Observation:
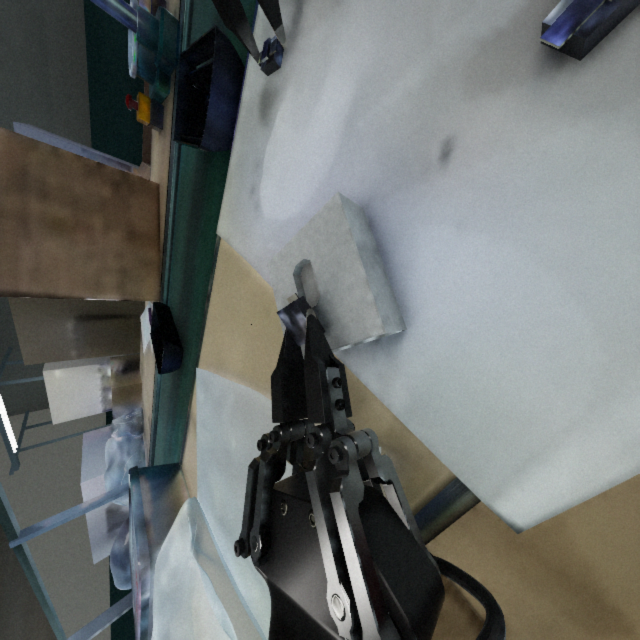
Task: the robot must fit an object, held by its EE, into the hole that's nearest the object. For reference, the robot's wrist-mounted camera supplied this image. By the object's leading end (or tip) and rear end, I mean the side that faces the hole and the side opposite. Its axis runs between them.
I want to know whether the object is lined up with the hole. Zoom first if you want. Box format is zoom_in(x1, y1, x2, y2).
zoom_in(200, 230, 380, 410)
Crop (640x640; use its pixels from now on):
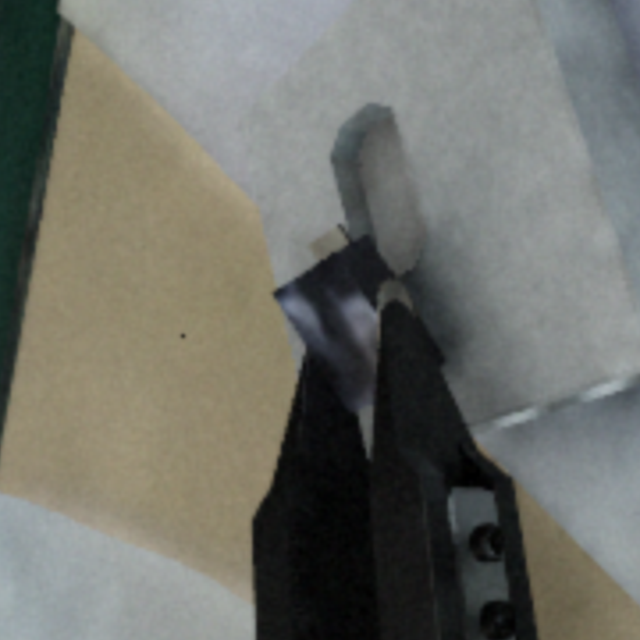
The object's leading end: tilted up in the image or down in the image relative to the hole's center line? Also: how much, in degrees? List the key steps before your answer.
Leading end at (383, 307)
10 mm back along its center line: (352, 331)
If it were straight, that would be at (341, 308)
The difference has a component of 21.5 px down in the image
At about 5.69 px/mm, that's 21.5 / 5.69 = 3.8 mm
Its rear end leans asin(3.8 / 10) = 22° that way, so its leading end points up in the image
So: up, 22°
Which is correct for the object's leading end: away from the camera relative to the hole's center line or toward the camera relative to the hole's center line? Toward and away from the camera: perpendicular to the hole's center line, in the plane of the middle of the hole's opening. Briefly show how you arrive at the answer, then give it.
Leading end at (383, 307), hole at (375, 193)
Gap along the axis ≈ 6.4 mm
Pushed straight in, it lands at (407, 307)
Its miss has a component of 38.2 px toward the camera
Scale that way ≈ 3.52 px/mm
Offset = 38.2 / 3.52 = 10.9 mm
So: toward
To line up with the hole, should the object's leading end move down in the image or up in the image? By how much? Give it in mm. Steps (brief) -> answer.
Leading end at (383, 307), hole at (375, 193)
Gap along the axis ≈ 6.4 mm
Pushed straight in, it lands at (407, 307)
Its miss has a component of 111.8 px down in the image
Scale that way ≈ 5.15 px/mm
Offset = 111.8 / 5.15 = 21.7 mm
So: up, 21.7 mm
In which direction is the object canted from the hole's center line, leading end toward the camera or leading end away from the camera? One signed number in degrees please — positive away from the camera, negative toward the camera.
+13
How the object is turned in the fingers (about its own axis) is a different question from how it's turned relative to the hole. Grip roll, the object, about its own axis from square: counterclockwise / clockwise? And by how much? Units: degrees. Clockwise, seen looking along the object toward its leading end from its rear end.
counterclockwise, 1°
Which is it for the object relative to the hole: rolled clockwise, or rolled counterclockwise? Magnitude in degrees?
0°
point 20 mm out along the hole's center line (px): (292, 182)
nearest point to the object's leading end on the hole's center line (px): (350, 190)
